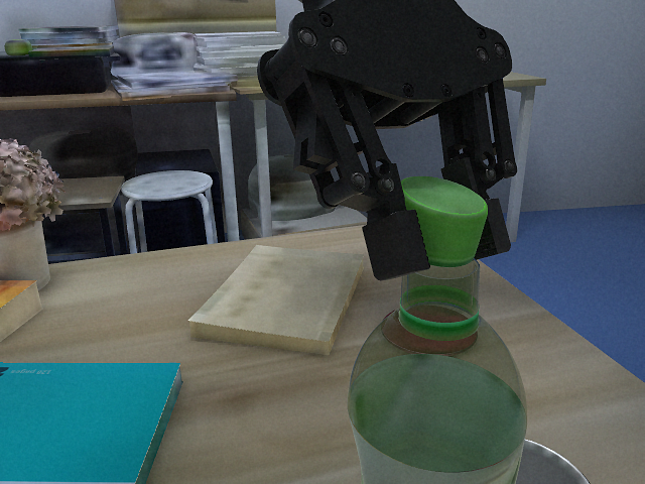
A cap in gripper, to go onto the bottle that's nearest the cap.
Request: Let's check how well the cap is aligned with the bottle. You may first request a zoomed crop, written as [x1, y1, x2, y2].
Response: [350, 170, 510, 330]
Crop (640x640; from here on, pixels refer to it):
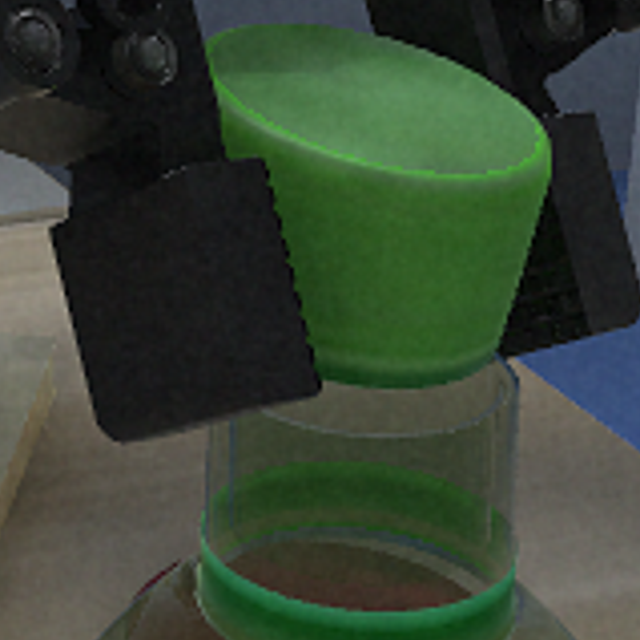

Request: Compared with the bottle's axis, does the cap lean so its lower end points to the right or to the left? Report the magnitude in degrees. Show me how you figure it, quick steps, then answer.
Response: Lower end at [317, 290]
10 mm back along its center line: [351, 183]
If it were straight, that would be at [324, 175]
The difference has a component of 27.0 px to the right
At about 12.65 px/mm, that's 27.0 / 12.65 = 2.1 mm
Its top leans asin(2.1 / 10) = 12° that way, so its lower end points to the left
=> left, 12°

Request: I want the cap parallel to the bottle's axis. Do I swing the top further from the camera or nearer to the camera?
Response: further

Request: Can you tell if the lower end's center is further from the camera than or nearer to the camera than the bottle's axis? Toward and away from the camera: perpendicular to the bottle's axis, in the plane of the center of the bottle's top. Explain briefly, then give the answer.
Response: Lower end at [317, 290], bottle at [364, 374]
Gap along the axis ≈ 5.7 mm
Pushed straight on, it lands at [313, 353]
Its miss has a component of 17.3 px further from the camera
Scale that way ≈ 5.0 px/mm
Offset = 17.3 / 5.0 = 3.5 mm
=> further
